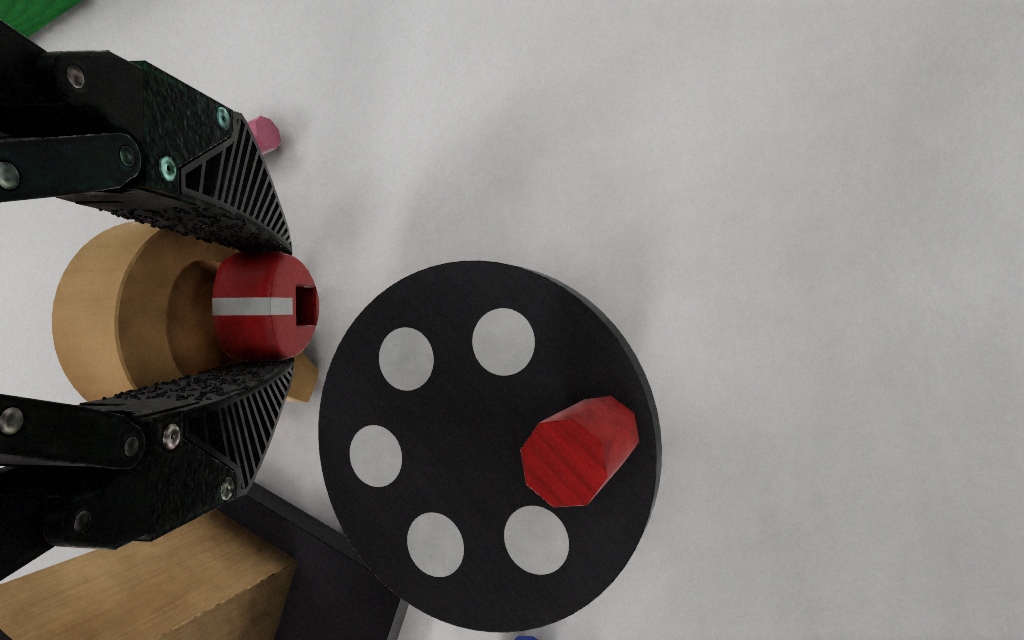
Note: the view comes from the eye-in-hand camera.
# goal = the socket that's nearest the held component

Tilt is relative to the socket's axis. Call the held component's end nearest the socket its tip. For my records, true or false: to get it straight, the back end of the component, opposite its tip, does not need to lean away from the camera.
True

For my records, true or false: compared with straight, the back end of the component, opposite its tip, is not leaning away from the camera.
False

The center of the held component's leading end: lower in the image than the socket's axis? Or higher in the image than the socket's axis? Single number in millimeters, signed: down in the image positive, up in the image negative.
-5

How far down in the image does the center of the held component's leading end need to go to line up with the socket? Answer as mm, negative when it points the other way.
+5

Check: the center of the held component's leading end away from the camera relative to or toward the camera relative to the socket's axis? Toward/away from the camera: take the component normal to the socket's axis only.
away

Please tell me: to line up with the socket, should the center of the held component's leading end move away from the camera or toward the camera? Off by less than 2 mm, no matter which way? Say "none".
toward
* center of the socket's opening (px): (217, 322)
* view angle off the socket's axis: 42.8°
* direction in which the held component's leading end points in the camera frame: [-0.99, 0.00, 0.14]
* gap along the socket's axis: 6 mm
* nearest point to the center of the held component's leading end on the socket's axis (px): (233, 322)
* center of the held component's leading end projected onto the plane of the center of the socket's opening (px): (224, 306)
